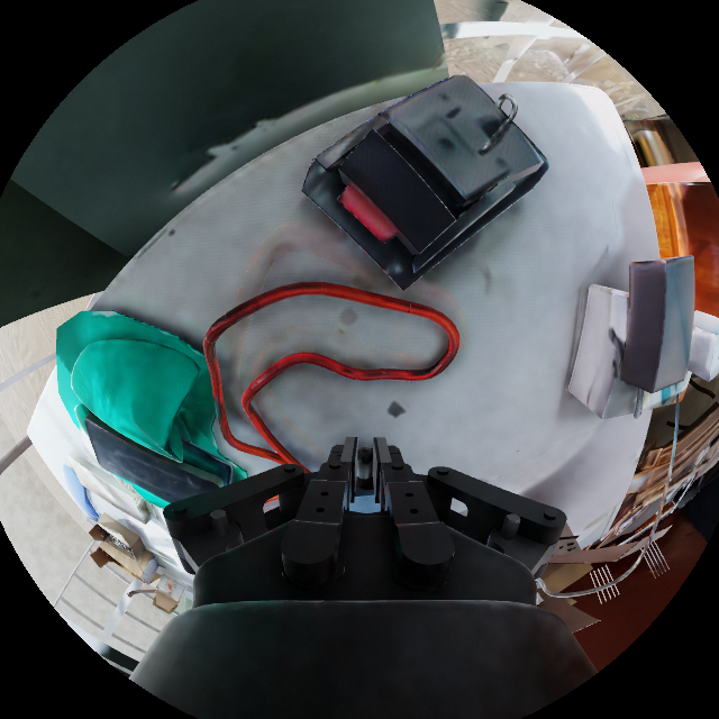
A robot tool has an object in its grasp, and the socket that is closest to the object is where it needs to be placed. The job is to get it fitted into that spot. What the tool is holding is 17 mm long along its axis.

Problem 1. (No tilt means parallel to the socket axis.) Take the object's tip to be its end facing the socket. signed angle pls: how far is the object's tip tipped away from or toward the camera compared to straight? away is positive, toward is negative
-9°

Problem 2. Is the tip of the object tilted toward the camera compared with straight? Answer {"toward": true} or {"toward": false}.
{"toward": true}

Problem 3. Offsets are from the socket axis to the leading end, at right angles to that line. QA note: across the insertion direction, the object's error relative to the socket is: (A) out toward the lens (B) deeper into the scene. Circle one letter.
B

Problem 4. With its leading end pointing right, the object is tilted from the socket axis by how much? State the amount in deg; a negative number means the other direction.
0

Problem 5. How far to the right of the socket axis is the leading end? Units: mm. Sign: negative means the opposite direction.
-2.1

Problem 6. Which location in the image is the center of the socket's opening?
(367, 481)

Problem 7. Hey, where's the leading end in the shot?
(364, 475)

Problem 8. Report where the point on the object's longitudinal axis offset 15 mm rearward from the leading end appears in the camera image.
(365, 455)

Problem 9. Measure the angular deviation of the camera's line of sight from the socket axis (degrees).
43 degrees

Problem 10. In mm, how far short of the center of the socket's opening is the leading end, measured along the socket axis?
2.6 mm

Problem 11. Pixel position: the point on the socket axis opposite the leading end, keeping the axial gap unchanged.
(368, 478)

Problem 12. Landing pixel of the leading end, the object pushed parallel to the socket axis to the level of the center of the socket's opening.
(364, 478)
